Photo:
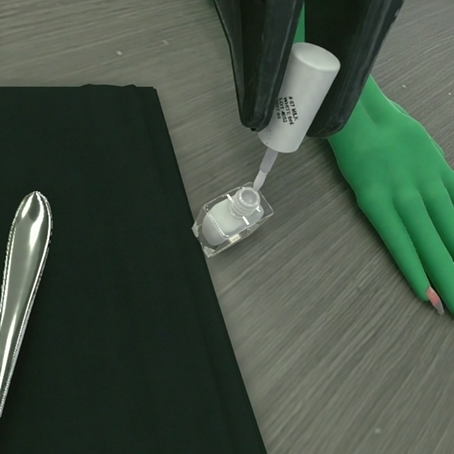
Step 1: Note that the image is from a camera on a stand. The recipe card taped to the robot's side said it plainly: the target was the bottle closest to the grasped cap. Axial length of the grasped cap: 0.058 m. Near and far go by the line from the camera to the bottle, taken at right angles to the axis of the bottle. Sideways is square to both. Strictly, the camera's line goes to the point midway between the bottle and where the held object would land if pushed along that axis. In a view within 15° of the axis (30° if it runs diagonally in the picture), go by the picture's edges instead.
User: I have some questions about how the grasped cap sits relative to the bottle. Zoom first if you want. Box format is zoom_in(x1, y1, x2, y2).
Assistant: zoom_in(220, 130, 320, 230)
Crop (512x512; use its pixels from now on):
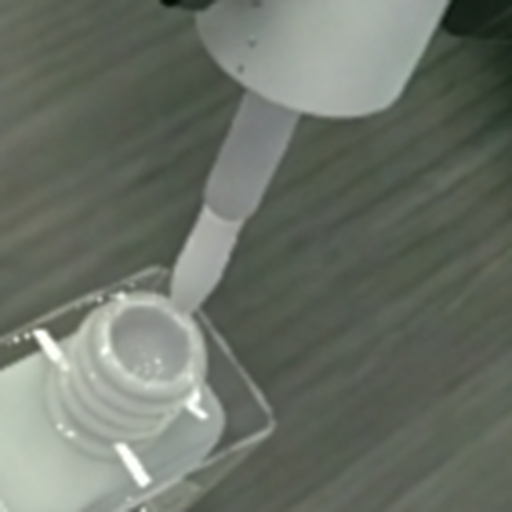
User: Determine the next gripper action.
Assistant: Swing the grasped cap's top 10 degrees to the right and 11 degrees toward the viewer, pivoting on its bottom. Then push it straight in.
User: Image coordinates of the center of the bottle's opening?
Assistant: [152, 342]
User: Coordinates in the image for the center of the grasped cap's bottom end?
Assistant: [181, 306]
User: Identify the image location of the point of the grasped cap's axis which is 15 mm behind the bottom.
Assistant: [242, 171]
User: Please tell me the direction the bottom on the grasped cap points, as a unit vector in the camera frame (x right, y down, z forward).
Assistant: [-0.25, 0.60, 0.76]
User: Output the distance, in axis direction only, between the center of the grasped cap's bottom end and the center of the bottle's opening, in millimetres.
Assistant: 6.5
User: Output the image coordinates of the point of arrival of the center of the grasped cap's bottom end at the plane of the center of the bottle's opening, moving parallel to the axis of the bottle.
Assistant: [153, 342]
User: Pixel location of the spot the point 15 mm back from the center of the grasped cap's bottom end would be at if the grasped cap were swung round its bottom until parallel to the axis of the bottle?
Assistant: [255, 212]
